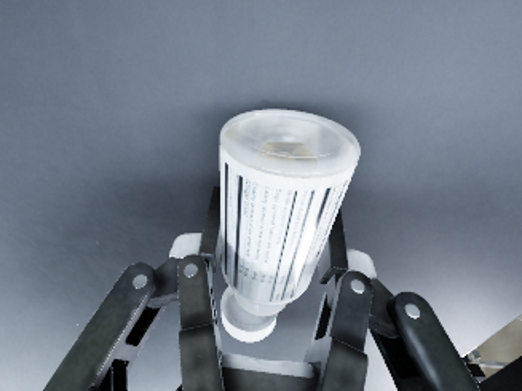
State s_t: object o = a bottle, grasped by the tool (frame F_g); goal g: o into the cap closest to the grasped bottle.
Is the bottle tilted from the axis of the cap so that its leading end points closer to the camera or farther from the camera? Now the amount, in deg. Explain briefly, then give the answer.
If it were straight, the bottle would be seen about 35° from end-on
It's seen about 31° from end-on
Its back end leans 35 - 31 = 4° closer to the camera, so its leading end points farther from the camera
=> 4 degrees farther
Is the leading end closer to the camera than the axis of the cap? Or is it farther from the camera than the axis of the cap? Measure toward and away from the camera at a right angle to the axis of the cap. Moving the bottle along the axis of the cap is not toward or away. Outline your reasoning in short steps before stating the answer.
Leading end at [261, 288], cap at [249, 302]
Gap along the axis ≈ 22.2 mm
Pushed straight in, it lands at [258, 308]
Its miss has a component of 3.7 px closer to the camera
Scale that way ≈ 1.34 px/mm
Offset = 3.7 / 1.34 = 2.8 mm
=> Closer
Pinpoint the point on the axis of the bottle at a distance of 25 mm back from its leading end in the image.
[265, 264]
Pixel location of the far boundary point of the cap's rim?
[253, 281]
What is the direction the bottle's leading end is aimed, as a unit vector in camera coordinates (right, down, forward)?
[-0.05, 0.77, 0.63]
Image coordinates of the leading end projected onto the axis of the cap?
[252, 283]
